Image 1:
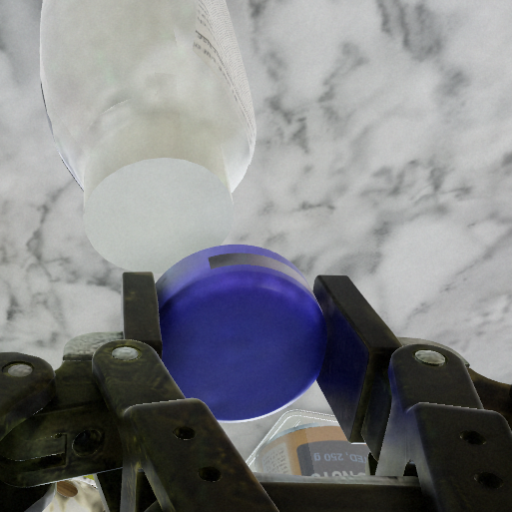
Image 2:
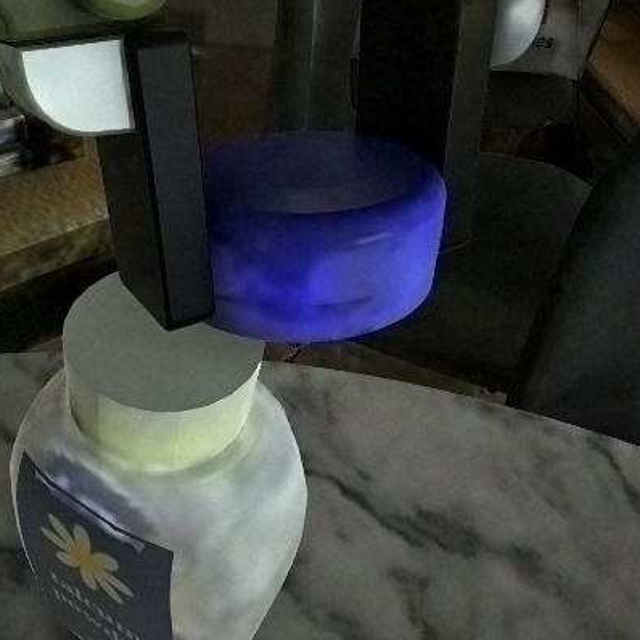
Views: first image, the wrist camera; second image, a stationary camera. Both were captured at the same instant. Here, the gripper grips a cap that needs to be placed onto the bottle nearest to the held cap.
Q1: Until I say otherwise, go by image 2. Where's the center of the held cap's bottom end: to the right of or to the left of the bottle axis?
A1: Right
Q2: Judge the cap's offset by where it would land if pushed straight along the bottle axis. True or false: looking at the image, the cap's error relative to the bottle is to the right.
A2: True
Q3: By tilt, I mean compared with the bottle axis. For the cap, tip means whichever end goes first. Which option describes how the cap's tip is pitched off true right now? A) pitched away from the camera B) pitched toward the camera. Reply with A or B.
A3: B
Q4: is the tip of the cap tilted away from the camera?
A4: no
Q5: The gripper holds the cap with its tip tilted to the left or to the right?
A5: The tip is tilted to the right.
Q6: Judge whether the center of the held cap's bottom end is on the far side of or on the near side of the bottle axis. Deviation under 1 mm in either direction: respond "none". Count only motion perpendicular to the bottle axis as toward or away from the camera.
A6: Near side
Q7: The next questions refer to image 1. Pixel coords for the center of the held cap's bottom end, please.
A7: (226, 317)
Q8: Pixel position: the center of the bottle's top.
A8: (158, 220)
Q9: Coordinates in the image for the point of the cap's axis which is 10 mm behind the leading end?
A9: (232, 340)
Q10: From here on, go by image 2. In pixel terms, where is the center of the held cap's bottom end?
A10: (300, 274)
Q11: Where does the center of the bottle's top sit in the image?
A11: (165, 329)
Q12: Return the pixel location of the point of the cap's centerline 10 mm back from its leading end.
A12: (300, 214)
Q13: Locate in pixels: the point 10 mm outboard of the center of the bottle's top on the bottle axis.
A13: (167, 290)
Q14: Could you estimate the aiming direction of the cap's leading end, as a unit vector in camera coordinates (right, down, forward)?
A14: [0.05, 0.85, 0.53]
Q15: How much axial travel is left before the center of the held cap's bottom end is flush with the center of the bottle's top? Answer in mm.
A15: 20 mm
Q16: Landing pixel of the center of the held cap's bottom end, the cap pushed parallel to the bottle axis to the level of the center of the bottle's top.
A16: (280, 357)
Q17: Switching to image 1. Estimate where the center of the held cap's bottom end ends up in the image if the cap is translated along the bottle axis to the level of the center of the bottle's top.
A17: (217, 261)
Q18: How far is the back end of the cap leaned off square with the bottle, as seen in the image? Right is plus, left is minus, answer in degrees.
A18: 2°
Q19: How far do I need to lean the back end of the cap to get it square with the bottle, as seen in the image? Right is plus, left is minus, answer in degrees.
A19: -2°
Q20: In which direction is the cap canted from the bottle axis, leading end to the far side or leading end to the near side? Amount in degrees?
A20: 16 degrees to the far side
